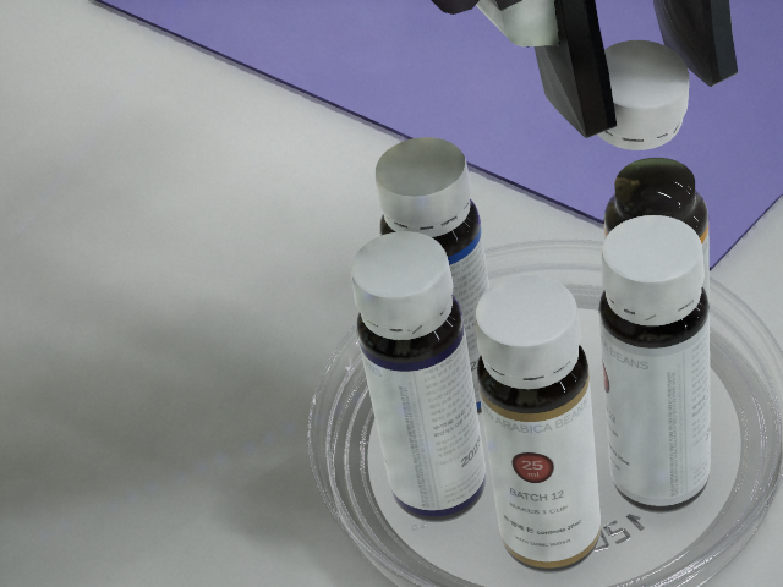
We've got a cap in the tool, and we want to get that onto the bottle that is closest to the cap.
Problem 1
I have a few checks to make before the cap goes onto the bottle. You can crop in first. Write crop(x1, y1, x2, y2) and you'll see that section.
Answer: crop(533, 20, 783, 270)
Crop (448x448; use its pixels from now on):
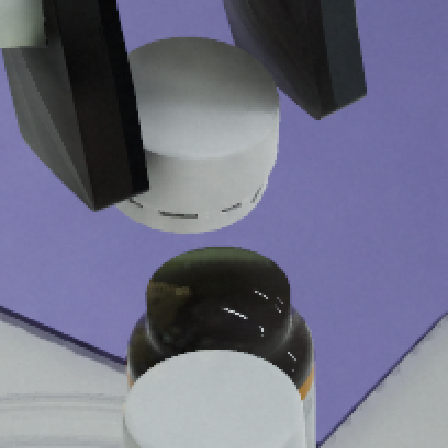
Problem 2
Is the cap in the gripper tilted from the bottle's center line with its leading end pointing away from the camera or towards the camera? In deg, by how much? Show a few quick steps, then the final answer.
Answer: If it were straight, the cap would be seen about 51° from end-on
It's seen about 44° from end-on
Its top leans 51 - 44 = 7° towards the camera, so its leading end points away from the camera
Answer: 7° away
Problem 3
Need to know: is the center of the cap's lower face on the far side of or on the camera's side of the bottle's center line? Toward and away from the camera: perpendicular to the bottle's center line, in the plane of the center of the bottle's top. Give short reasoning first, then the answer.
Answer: Leading end at x=183, y=172, bottle at x=217, y=292
Gap along the axis ≈ 18.4 mm
Pushed straight on, it lands at x=188, y=284
Its miss has a component of 9.7 px away from the camera
Scale that way ≈ 5.14 px/mm
Offset = 9.7 / 5.14 = 1.9 mm
Answer: far side
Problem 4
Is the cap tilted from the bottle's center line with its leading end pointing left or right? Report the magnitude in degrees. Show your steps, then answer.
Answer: Leading end at x=183, y=172
10 mm back along its center line: x=189, y=116
If it were straight, that would be at x=180, y=109
The difference has a component of 8.3 px right
At about 8.34 px/mm, that's 8.3 / 8.34 = 1.0 mm
Its top leans asin(1.0 / 10) = 6° that way, so its leading end points left
Answer: 6° left
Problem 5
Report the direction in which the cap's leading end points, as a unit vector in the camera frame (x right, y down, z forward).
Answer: [0.04, 0.61, 0.79]
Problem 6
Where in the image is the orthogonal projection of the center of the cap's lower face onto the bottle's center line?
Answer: x=213, y=180
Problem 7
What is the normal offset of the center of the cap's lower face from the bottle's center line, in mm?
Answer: 4.1
